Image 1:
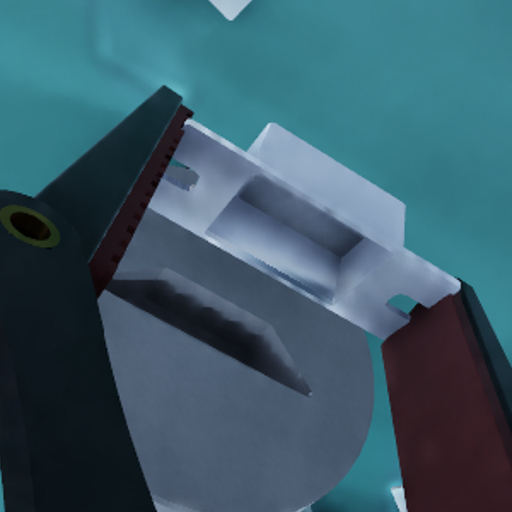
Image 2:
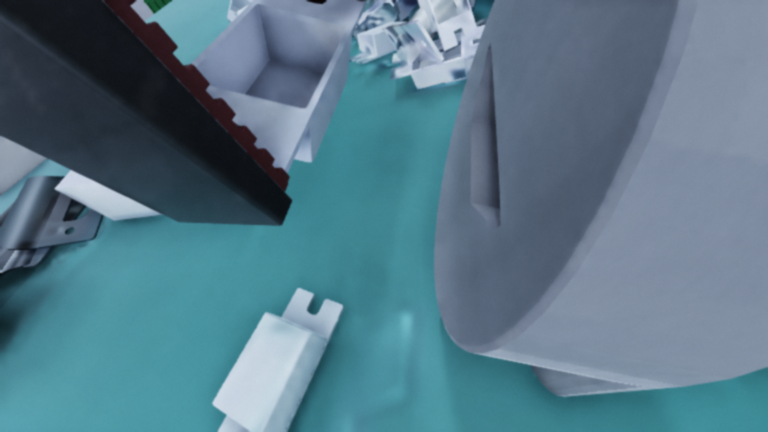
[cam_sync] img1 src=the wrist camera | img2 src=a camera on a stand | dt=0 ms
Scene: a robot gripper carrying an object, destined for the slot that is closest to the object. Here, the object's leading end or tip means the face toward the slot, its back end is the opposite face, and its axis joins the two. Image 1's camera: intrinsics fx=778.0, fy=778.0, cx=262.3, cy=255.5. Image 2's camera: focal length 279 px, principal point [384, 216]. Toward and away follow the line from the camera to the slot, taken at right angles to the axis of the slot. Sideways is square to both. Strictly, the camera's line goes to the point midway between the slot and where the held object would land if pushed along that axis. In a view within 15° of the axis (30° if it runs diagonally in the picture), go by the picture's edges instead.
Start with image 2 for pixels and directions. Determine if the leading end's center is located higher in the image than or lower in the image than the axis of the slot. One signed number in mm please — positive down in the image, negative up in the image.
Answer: -3.6

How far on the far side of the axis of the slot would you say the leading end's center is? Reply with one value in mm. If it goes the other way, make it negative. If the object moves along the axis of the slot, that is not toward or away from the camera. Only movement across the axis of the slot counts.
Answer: -6.1

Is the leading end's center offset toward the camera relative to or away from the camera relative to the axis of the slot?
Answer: Toward

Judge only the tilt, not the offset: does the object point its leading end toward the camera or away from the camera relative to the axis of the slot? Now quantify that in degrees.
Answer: Away, 1°
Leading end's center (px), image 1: [272, 251]
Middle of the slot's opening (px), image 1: [212, 319]
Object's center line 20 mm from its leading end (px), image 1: [324, 196]
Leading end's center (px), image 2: [337, 92]
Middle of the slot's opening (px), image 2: [481, 135]
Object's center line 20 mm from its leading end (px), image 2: [252, 75]
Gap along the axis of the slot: 36.3 mm
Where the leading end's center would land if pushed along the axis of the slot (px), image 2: [492, 120]
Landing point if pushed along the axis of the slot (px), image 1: [196, 334]

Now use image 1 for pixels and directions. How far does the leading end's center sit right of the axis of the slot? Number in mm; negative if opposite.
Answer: -0.4

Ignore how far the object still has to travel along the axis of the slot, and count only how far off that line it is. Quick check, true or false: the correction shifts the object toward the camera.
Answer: False

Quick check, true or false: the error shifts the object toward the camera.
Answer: True
